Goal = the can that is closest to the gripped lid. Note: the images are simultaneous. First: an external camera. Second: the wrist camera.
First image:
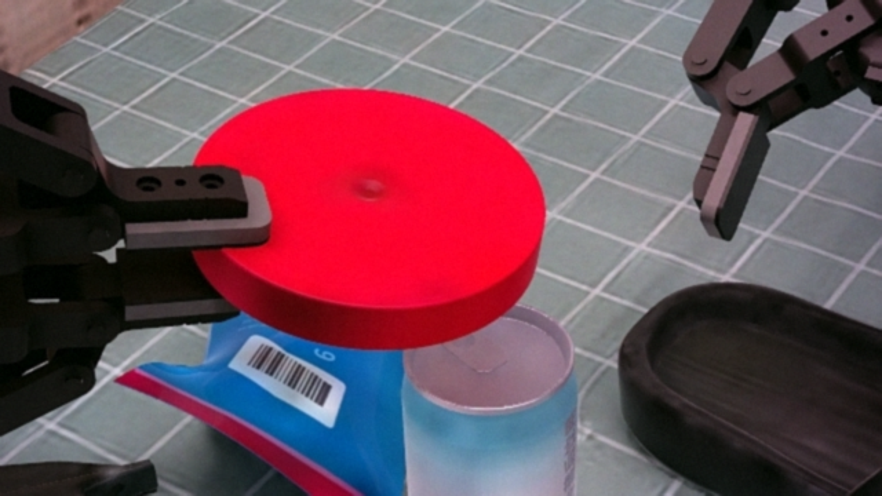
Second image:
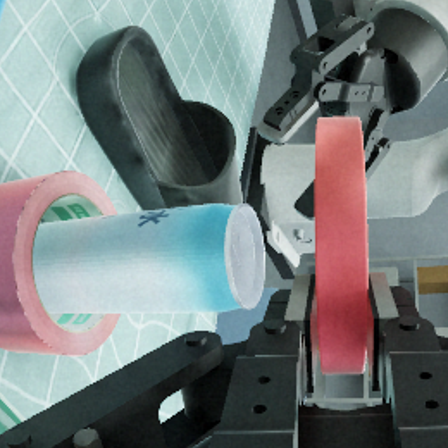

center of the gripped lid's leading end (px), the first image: (364, 232)
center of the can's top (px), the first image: (488, 352)
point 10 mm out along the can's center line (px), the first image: (488, 325)
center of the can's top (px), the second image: (249, 256)
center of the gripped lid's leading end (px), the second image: (321, 245)
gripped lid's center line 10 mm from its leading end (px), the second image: (347, 245)
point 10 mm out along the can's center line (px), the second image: (269, 255)
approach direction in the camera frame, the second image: [-0.98, 0.05, 0.18]
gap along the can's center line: 40.9 mm
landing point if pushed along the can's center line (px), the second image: (221, 252)
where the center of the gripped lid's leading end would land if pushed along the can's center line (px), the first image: (372, 346)
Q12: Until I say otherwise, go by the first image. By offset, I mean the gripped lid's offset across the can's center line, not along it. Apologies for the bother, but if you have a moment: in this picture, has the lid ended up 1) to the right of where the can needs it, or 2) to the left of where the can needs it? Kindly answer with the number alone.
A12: 2
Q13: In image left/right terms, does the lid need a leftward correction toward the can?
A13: No
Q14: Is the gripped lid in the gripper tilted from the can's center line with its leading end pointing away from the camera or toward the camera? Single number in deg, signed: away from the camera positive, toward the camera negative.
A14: 3
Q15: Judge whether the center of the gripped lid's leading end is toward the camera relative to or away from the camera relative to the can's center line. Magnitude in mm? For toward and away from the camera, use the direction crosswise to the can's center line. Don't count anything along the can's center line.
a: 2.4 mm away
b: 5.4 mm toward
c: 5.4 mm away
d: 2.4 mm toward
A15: c
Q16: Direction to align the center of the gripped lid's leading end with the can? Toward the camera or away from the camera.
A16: toward
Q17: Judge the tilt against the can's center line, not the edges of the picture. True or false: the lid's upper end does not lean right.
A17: false
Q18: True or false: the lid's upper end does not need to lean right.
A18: true
